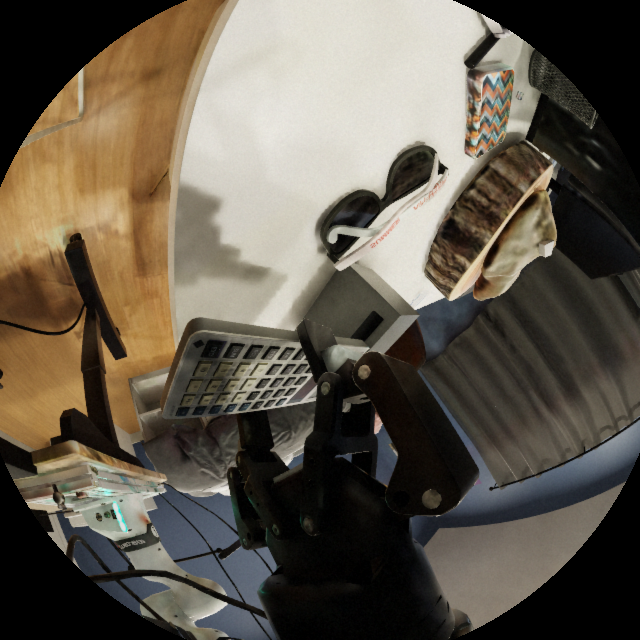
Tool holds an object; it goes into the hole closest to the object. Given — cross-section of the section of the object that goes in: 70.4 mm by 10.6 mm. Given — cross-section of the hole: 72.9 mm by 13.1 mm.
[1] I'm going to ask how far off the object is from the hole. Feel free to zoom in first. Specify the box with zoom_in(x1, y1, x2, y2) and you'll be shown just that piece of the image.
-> zoom_in(100, 250, 430, 580)
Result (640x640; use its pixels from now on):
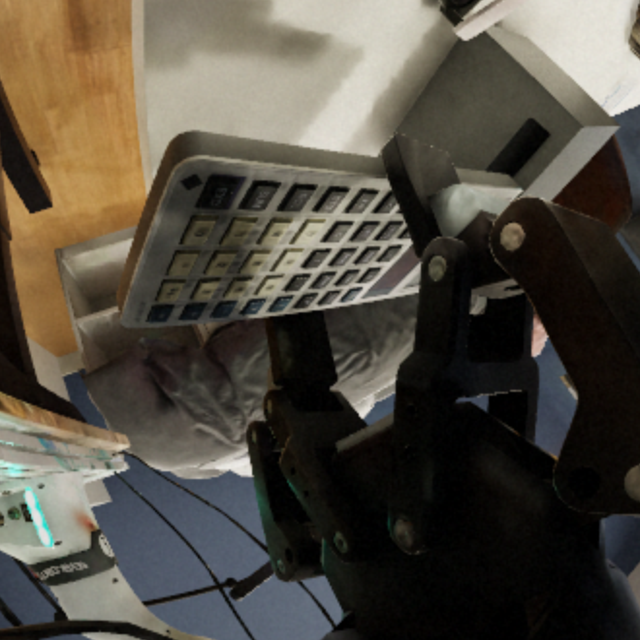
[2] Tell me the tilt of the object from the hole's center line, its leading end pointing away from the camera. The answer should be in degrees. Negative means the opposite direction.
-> 3
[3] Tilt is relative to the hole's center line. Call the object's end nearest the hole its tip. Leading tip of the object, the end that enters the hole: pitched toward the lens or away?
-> Away
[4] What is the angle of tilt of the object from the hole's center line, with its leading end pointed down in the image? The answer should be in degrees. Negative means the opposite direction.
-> 8
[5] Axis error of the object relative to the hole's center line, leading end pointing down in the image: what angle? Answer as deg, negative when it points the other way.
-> 8
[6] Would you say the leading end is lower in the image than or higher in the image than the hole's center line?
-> Lower
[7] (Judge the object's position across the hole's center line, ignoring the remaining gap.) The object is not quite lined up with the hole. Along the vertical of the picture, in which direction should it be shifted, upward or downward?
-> Upward
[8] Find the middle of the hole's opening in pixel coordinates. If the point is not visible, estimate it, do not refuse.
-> [493, 180]
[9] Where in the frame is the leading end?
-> [461, 237]
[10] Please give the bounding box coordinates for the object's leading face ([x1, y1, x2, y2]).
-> [413, 174, 519, 292]
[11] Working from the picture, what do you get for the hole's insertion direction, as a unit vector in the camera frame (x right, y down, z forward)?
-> [0.63, -0.03, 0.78]
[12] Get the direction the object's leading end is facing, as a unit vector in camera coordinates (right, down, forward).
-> [0.62, 0.13, 0.77]
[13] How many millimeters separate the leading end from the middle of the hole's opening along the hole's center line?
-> 29.8 mm
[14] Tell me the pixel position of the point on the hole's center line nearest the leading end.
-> [457, 187]
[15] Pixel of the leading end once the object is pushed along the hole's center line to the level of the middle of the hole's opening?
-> [497, 224]
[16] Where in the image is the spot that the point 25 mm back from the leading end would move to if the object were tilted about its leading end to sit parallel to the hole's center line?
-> [424, 249]
